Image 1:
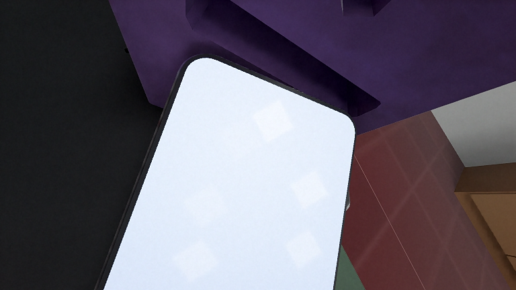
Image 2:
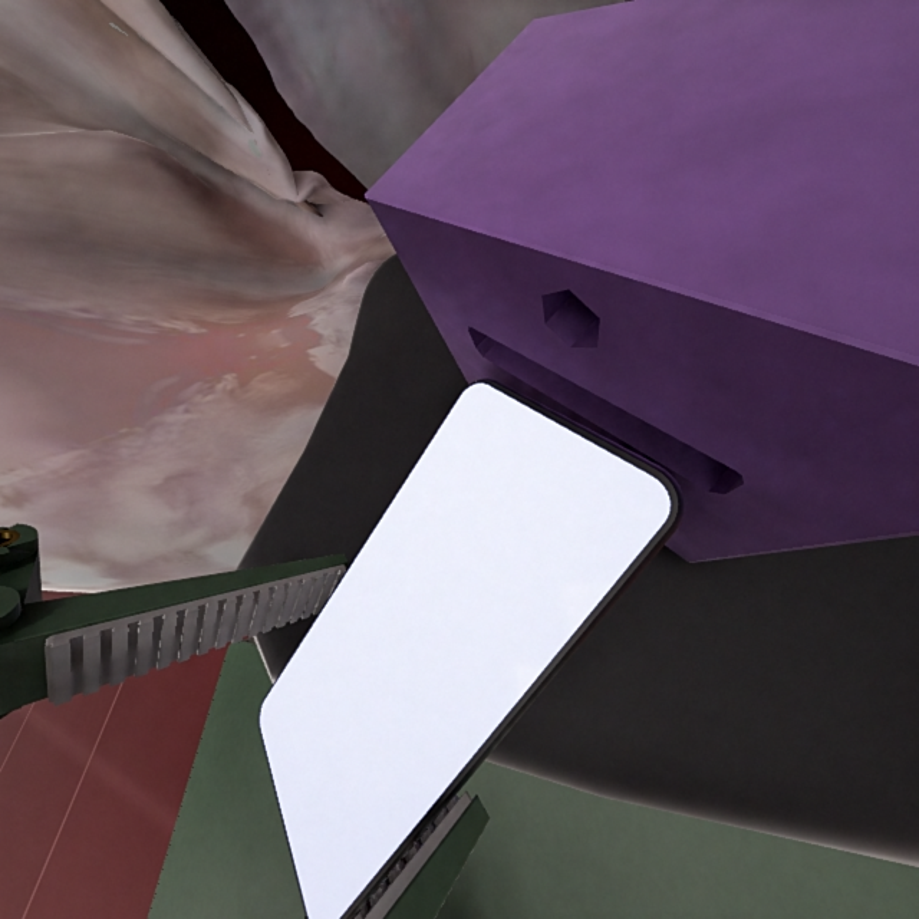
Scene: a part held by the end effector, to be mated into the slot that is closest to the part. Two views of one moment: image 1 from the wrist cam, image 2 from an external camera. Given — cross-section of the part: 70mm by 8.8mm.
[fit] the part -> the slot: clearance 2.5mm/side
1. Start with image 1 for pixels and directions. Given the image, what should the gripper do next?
Tilt the part's rear end 4 degrees right and 13 degrees to the near side, pivoting on its leading end. Turn it 5 degrees clockwise, as seen from its rear end. Move the part 3 mm right and 6 mm to the near side. Then push it straight in.

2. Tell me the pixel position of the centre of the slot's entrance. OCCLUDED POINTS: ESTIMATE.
[295, 69]

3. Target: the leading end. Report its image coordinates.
[283, 88]

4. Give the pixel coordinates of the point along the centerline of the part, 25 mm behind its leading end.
[268, 150]

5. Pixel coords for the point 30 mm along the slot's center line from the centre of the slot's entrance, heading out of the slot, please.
[284, 146]

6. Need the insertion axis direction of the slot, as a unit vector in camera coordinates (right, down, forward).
[0.20, -0.90, 0.39]

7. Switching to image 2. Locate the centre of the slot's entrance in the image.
[571, 396]

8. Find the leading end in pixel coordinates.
[565, 418]

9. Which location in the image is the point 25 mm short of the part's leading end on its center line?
[513, 491]

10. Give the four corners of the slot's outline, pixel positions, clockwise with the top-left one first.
[465, 323], [752, 479], [718, 498], [478, 354]

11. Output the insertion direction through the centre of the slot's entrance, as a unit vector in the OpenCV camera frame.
[0.68, -0.73, 0.03]

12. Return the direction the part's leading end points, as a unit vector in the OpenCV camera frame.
[0.55, -0.82, -0.14]

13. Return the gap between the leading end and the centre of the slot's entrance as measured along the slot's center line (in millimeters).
3 mm

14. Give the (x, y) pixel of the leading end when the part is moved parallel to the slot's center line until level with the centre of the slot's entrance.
[572, 411]

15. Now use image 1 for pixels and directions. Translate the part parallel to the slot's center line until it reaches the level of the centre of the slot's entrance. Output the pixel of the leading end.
[284, 83]

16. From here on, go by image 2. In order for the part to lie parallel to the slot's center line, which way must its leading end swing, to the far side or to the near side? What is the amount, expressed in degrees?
Far side, 11 degrees

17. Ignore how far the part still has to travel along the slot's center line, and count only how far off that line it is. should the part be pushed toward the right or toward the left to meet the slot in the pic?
toward the left

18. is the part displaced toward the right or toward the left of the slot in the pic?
toward the right
